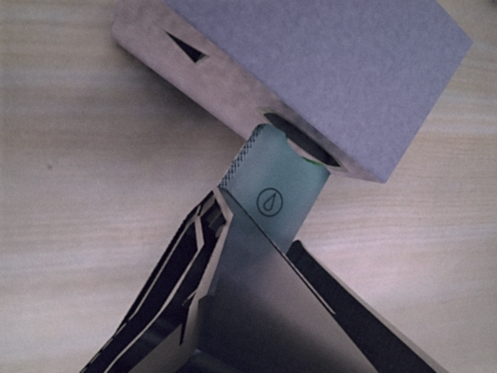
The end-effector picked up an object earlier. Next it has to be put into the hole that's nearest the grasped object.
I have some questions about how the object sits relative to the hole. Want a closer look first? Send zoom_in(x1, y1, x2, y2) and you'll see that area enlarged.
zoom_in(210, 80, 400, 270)
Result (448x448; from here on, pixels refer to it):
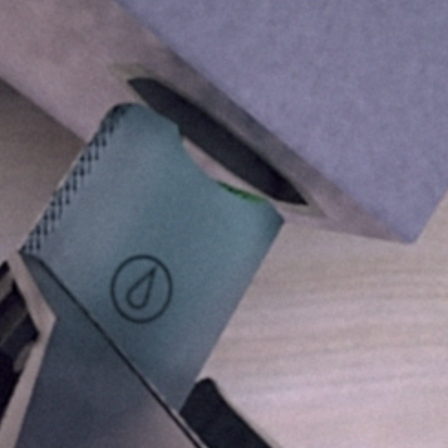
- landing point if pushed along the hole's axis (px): (215, 137)
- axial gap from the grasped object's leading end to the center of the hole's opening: 3.8 mm
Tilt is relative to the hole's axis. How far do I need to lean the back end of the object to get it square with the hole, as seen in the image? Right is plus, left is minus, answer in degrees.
-1.9°
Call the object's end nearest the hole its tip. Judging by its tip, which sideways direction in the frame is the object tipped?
Left
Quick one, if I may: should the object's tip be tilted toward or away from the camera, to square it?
Toward
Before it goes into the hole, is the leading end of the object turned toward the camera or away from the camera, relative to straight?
away
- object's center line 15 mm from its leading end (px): (131, 274)
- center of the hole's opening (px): (217, 143)
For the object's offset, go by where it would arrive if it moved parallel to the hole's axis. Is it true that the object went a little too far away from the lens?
No
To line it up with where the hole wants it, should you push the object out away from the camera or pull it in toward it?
Push out
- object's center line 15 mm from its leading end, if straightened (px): (127, 273)
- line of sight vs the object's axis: 72.4°
